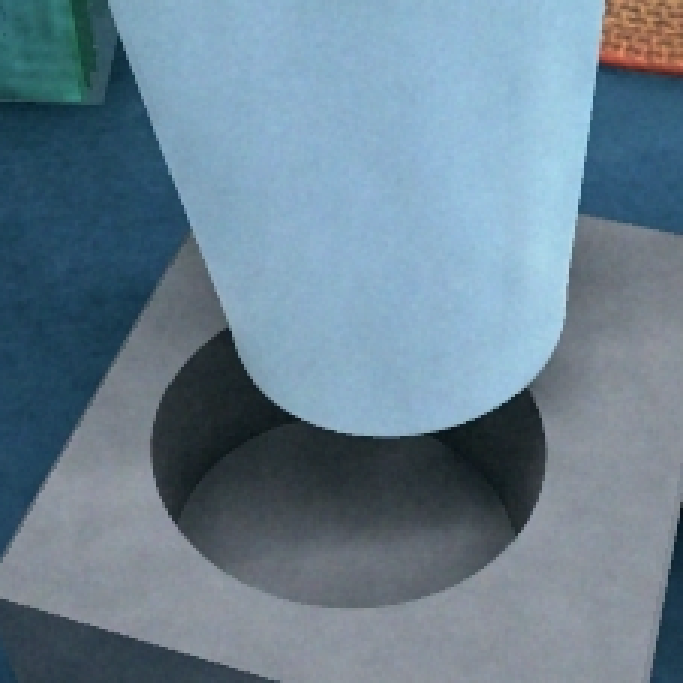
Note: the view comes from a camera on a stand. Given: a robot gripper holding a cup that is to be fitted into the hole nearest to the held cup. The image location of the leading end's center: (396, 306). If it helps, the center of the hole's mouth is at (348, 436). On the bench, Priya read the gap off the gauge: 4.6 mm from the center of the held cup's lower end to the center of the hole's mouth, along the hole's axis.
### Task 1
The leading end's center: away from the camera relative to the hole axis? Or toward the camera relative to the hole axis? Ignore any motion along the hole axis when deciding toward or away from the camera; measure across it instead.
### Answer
away

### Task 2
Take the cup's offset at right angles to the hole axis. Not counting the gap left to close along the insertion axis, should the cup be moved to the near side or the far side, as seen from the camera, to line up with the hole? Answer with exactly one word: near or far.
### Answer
near

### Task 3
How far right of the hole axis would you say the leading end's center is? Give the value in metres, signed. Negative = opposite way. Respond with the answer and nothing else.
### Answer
0.0080

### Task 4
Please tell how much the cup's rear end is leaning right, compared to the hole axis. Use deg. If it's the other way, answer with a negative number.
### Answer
-8

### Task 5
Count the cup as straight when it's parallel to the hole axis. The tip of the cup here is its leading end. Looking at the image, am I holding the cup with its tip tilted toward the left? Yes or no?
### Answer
No

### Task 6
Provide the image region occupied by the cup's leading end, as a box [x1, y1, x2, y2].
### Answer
[234, 195, 565, 437]

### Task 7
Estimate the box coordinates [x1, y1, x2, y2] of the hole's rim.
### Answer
[152, 296, 546, 607]

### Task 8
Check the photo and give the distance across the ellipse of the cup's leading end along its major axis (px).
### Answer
333 px

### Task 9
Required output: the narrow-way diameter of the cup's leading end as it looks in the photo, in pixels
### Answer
239 px

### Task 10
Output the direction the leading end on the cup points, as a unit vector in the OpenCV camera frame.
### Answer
[0.13, 0.61, 0.78]

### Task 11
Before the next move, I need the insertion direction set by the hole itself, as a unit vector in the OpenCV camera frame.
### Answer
[0.00, 0.62, 0.79]

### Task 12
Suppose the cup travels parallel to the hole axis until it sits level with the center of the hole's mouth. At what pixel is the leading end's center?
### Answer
(395, 322)
